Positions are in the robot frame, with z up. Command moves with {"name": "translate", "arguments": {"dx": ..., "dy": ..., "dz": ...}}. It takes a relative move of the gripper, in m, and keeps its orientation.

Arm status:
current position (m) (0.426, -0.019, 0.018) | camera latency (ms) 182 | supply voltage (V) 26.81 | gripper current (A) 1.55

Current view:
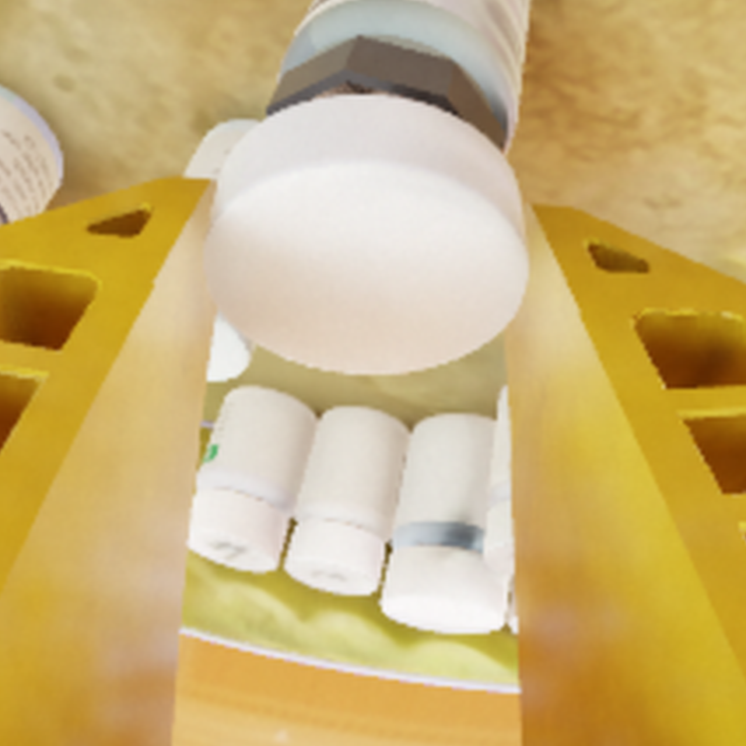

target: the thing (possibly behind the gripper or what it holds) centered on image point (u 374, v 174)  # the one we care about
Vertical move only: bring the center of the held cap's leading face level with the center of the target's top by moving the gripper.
{"name": "translate", "arguments": {"dx": 0.000, "dy": 0.000, "dz": -0.004}}
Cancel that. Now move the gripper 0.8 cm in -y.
{"name": "translate", "arguments": {"dx": 0.000, "dy": -0.008, "dz": 0.000}}
